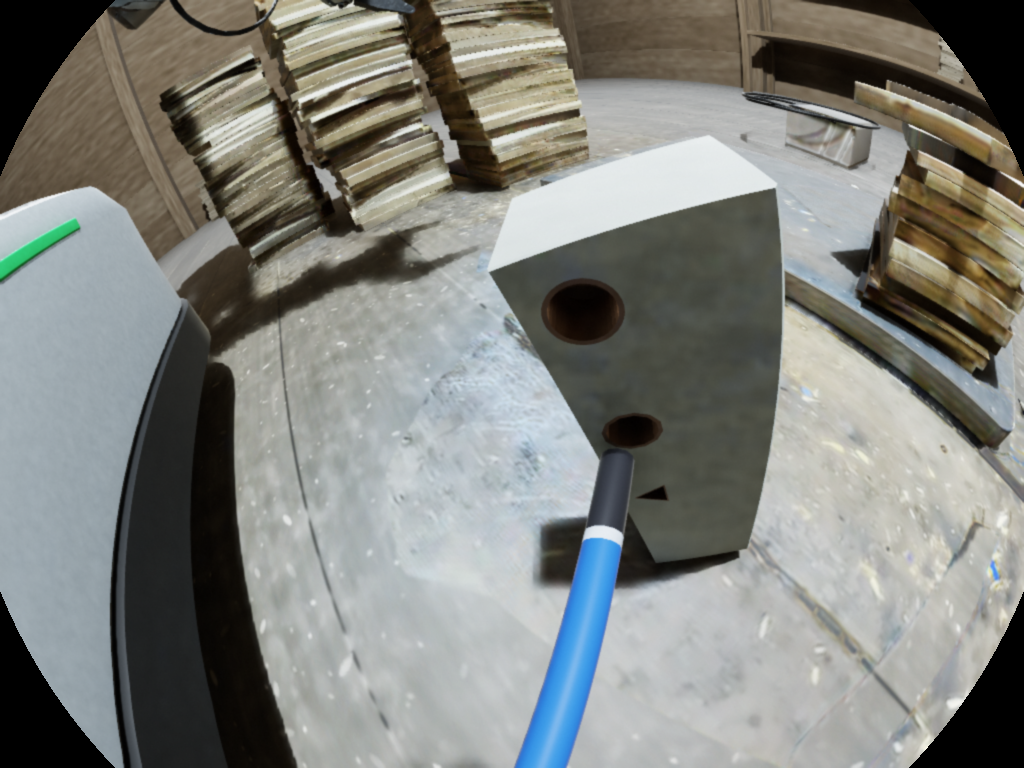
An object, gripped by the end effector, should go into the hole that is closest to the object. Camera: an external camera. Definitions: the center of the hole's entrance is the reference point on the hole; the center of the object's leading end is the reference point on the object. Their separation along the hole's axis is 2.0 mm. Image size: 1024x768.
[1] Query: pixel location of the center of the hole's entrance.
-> [632, 432]

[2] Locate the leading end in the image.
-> [618, 454]

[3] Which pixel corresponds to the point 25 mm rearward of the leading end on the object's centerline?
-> [599, 558]

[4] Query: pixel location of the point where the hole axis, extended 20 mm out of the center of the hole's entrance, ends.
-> [637, 521]

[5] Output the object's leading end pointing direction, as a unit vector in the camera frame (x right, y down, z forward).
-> [0.30, -0.65, 0.70]

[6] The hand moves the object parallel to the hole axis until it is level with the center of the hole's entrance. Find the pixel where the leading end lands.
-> [617, 446]

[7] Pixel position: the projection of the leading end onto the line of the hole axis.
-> [633, 439]

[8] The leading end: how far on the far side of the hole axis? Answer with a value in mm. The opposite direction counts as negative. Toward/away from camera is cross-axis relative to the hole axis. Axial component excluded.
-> +5.2

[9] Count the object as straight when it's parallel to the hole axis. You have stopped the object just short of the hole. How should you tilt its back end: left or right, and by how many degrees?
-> Right, 8°

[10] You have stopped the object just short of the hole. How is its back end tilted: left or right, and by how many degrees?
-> Left, 8°

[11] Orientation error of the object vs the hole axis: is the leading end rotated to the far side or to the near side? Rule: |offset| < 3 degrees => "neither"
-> Far side

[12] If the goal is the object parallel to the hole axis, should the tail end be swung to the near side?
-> No
